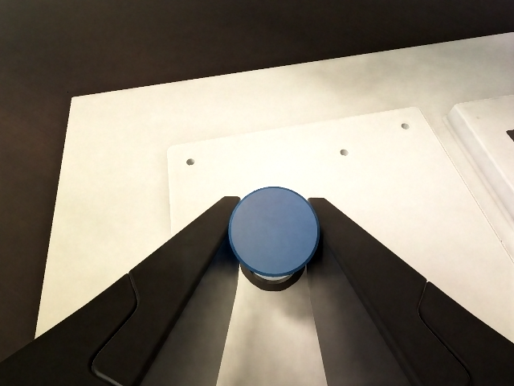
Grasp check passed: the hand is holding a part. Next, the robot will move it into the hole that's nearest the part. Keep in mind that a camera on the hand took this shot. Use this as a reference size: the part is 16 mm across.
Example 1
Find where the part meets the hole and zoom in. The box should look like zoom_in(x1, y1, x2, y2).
zoom_in(120, 110, 370, 360)
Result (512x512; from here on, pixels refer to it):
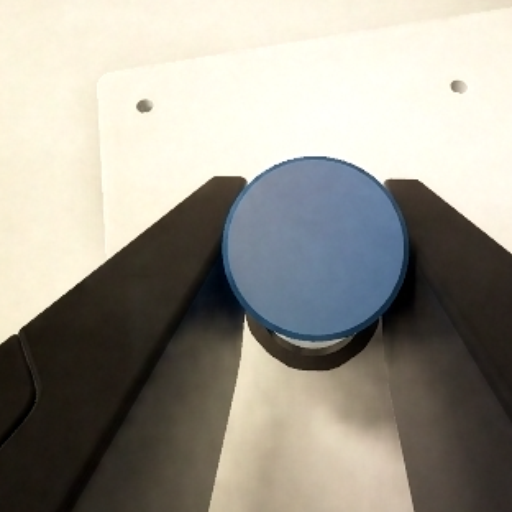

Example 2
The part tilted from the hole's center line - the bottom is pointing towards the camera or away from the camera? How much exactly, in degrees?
Away, 14°

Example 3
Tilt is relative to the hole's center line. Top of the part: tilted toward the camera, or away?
Toward

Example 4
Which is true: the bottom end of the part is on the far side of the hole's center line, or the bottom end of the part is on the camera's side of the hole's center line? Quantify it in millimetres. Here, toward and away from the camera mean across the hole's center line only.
Far side, 0.1 mm
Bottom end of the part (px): (312, 295)
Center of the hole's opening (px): (312, 302)
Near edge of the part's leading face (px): (309, 348)
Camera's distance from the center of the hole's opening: 10.7 cm
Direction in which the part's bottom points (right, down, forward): [0.04, 0.28, 0.96]
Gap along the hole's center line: 3.0 mm
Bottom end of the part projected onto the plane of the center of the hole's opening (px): (312, 301)
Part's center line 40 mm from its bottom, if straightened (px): (319, 171)
